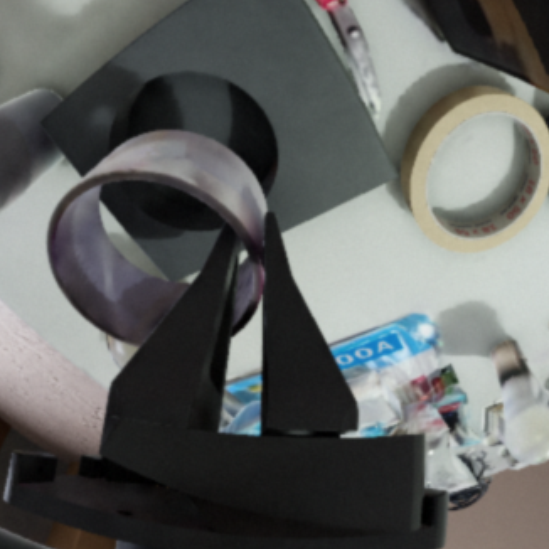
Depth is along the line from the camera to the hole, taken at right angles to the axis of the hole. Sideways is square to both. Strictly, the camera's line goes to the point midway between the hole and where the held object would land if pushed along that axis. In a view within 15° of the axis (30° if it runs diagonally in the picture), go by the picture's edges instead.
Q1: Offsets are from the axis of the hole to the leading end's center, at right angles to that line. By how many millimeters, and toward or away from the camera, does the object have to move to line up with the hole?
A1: 18.3 mm toward the camera.
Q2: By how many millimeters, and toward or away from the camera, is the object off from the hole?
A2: 18.3 mm away from the camera.
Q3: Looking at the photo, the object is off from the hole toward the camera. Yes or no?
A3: No
